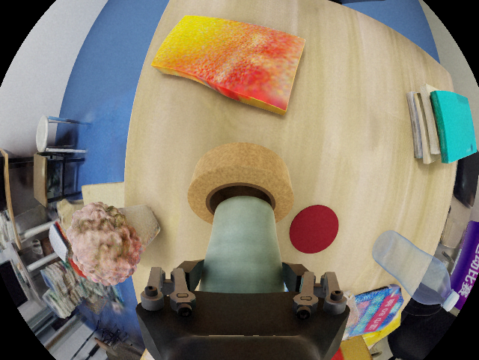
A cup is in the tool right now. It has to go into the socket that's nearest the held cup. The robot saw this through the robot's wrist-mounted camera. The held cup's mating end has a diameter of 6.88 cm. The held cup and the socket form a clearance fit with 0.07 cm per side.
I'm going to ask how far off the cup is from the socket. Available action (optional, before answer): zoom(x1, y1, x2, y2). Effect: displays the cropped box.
zoom(160, 170, 340, 350)
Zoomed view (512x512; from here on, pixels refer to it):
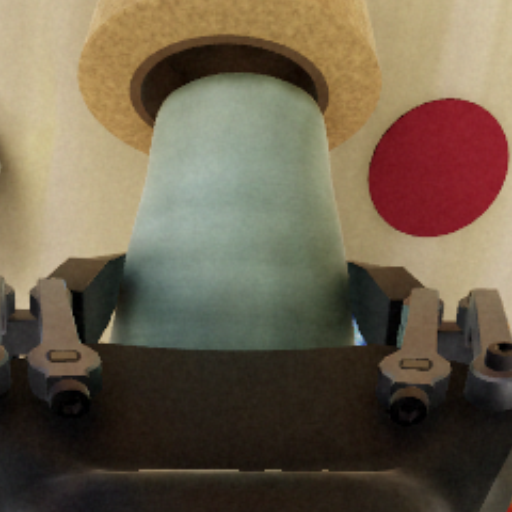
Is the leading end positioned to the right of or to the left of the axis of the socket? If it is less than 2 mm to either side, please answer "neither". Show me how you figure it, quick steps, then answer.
Leading end at (240, 117), socket at (228, 102)
Gap along the axis ≈ 2.5 mm
Pushed straight in, it lands at (240, 112)
Its miss has a component of 12.0 px right
Scale that way ≈ 2.5 px/mm
Offset = 12.0 / 2.5 = 4.8 mm
Answer: Right
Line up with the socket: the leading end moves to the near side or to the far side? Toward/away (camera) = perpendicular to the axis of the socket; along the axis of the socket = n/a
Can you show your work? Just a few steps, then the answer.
Leading end at (240, 117), socket at (228, 102)
Gap along the axis ≈ 2.5 mm
Pushed straight in, it lands at (240, 112)
Its miss has a component of 9.9 px to the far side
Scale that way ≈ 1.42 px/mm
Offset = 9.9 / 1.42 = 7.0 mm
Answer: Near side
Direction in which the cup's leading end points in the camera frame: [0.04, -0.73, 0.69]
